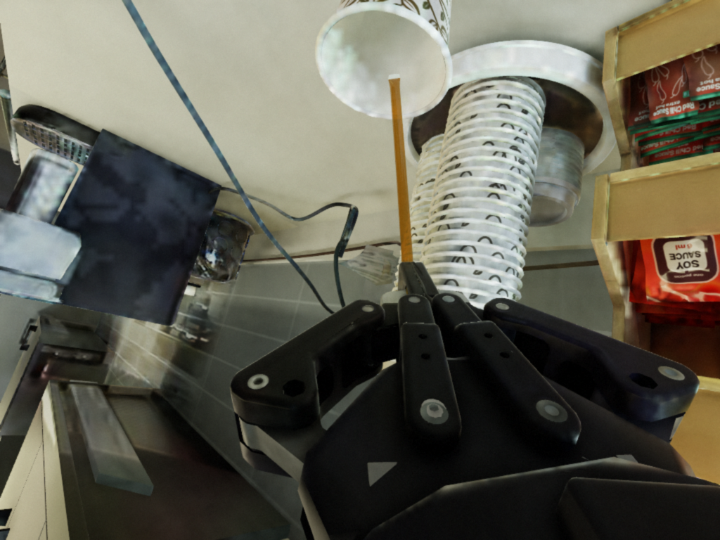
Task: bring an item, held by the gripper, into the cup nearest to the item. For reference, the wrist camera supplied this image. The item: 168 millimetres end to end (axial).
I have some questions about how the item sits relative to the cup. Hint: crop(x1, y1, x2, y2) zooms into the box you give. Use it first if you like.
crop(230, 0, 520, 290)
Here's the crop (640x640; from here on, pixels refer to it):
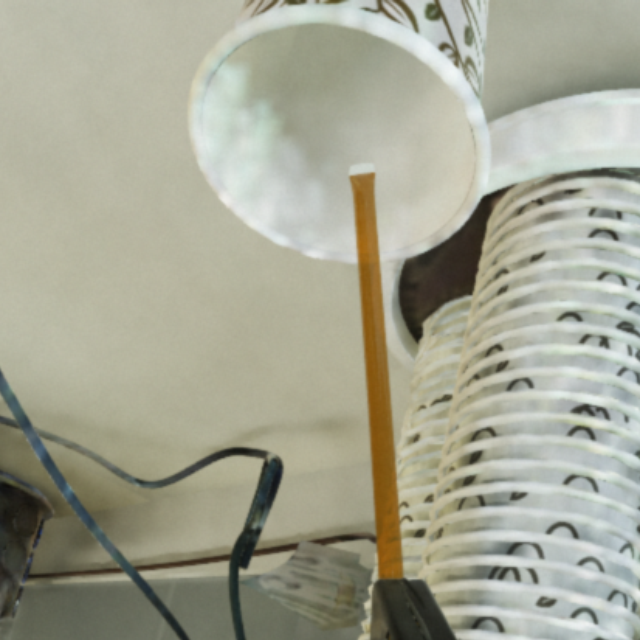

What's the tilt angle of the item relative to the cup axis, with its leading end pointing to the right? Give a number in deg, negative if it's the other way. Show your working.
Leading end at [361, 163]
50 mm back along its center line: [371, 312]
If it were straight, that would be at [324, 314]
The difference has a component of 44.5 px to the right
At about 3.7 px/mm, that's 44.5 / 3.7 = 12.0 mm
Its tail end leans asin(12.0 / 50) = 14° that way, so its leading end points to the left
Answer: -14

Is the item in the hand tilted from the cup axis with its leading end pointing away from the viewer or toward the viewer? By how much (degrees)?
5° away

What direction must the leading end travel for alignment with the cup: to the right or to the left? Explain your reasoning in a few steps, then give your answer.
Leading end at [361, 163], cup at [334, 163]
Gap along the axis ≈ 3.8 mm
Pushed straight in, it lands at [363, 152]
Its miss has a component of 26.2 px to the right
Scale that way ≈ 3.43 px/mm
Offset = 26.2 / 3.43 = 7.6 mm
Answer: Left

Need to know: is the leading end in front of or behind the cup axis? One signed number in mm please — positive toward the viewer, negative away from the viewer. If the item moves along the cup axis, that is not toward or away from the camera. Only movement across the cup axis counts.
6.7
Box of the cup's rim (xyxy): [198, 26, 477, 259]
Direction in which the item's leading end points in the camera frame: [-0.03, -0.96, 0.28]
